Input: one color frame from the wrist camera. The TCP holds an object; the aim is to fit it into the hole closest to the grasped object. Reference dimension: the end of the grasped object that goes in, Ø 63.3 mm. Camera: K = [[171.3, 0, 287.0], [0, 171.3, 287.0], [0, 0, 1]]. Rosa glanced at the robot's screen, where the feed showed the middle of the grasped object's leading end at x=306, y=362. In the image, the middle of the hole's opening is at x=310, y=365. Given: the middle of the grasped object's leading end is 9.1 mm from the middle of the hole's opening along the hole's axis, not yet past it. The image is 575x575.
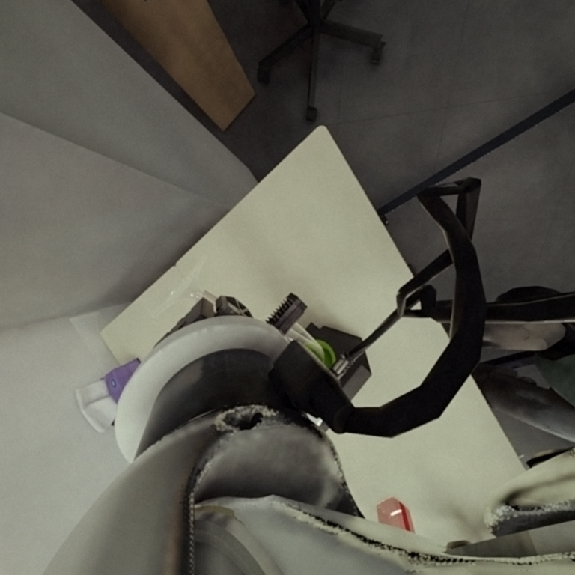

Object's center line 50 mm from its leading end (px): x=280, y=346
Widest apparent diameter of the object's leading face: 46 px
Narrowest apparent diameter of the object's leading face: 31 px
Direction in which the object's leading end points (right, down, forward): [0.70, 0.58, 0.41]
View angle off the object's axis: 47°
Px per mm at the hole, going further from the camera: 0.6
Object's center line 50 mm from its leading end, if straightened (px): x=284, y=348
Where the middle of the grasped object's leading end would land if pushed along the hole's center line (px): x=310, y=365
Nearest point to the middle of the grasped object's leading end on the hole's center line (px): x=307, y=362
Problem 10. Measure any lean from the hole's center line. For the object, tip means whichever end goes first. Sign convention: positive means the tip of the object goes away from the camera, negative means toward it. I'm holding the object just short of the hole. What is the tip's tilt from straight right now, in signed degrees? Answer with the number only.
-10
